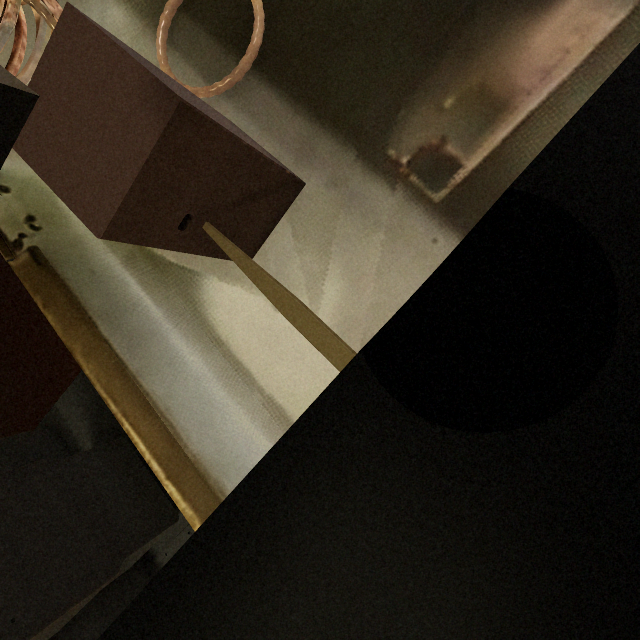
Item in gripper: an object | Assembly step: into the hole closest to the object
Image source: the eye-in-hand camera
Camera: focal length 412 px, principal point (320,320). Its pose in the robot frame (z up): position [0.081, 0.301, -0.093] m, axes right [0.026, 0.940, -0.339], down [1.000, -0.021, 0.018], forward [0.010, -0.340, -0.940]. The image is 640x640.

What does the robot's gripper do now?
Move the object 4 mm down in the image and 3 mm towards the camera. Then slide it straight in.

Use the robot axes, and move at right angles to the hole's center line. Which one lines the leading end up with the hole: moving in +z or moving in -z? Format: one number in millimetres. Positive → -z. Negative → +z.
-4

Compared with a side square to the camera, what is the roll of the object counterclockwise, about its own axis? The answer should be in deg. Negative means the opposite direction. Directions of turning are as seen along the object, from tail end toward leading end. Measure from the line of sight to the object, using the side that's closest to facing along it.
19

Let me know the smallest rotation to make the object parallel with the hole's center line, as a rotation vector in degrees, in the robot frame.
[1, 0, 1]

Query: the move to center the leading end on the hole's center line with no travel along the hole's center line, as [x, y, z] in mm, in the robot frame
[2.2, -2.0, 4.0]
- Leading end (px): (205,225)
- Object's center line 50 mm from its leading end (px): (311,327)
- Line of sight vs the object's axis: 57°
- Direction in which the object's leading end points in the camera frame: [-0.71, -0.67, 0.23]
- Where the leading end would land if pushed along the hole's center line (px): (197,217)
